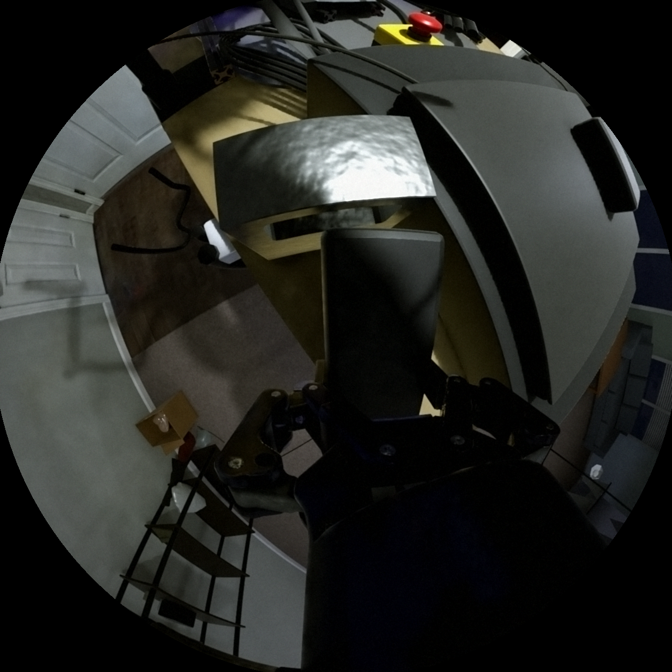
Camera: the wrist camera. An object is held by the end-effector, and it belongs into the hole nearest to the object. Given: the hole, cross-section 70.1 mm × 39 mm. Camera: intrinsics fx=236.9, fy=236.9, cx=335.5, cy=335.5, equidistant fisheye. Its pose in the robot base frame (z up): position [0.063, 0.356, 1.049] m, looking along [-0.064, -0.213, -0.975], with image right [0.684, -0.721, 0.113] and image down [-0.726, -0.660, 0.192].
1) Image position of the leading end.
[381, 228]

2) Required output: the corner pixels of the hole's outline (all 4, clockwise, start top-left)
[260, 225], [405, 203], [383, 223], [274, 241]

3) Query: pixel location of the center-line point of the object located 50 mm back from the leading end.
[379, 314]

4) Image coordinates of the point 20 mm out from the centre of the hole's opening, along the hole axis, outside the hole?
[339, 256]

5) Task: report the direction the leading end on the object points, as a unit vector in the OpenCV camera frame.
[-0.02, -0.91, -0.41]

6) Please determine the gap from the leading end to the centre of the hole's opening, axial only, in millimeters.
8.2 mm

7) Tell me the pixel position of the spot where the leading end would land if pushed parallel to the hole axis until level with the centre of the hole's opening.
[378, 214]

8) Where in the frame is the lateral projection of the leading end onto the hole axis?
[335, 236]

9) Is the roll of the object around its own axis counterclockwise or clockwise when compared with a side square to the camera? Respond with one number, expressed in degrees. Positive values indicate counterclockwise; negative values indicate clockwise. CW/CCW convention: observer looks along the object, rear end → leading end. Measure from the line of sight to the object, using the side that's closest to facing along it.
-16

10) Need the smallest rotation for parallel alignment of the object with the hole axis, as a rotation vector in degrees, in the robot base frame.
[-10, 7, 8]

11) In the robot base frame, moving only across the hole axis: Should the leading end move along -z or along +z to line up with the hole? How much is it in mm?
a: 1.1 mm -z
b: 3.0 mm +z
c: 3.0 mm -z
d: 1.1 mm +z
c

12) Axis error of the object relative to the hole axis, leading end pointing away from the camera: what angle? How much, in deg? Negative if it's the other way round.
-10

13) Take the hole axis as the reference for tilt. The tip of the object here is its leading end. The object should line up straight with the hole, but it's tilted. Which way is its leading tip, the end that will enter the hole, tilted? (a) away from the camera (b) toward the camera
b

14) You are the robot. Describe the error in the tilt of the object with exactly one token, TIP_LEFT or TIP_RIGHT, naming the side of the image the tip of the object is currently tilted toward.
TIP_RIGHT

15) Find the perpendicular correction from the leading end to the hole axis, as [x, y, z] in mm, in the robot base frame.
[-20.6, 14.6, -3.0]

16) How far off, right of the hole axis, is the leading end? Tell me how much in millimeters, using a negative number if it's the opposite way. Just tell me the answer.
25.2

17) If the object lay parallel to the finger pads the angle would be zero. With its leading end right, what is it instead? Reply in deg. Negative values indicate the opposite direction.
-1
